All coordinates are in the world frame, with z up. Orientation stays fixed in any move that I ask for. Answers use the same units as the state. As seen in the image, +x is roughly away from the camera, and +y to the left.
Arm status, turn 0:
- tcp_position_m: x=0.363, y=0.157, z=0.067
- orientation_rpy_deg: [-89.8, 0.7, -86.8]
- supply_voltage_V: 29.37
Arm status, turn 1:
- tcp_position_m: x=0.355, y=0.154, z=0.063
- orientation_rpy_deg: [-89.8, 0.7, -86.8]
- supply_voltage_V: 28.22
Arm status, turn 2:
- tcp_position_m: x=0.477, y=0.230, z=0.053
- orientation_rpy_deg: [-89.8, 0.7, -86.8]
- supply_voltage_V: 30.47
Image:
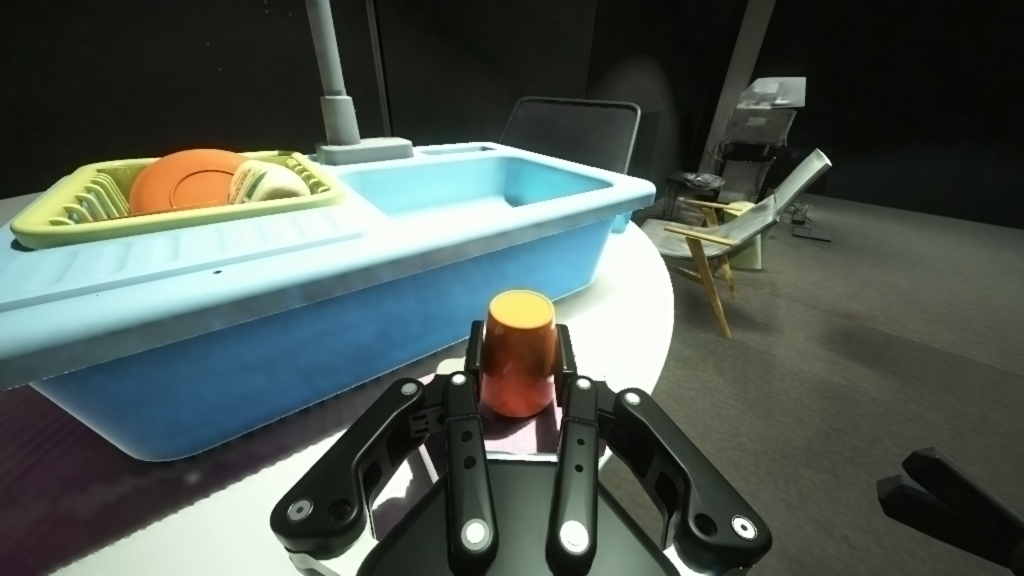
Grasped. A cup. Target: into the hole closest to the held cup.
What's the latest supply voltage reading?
30.47 V
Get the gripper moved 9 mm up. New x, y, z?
x=0.477, y=0.230, z=0.062
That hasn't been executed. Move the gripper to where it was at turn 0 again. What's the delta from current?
x=-0.114, y=-0.073, z=0.014
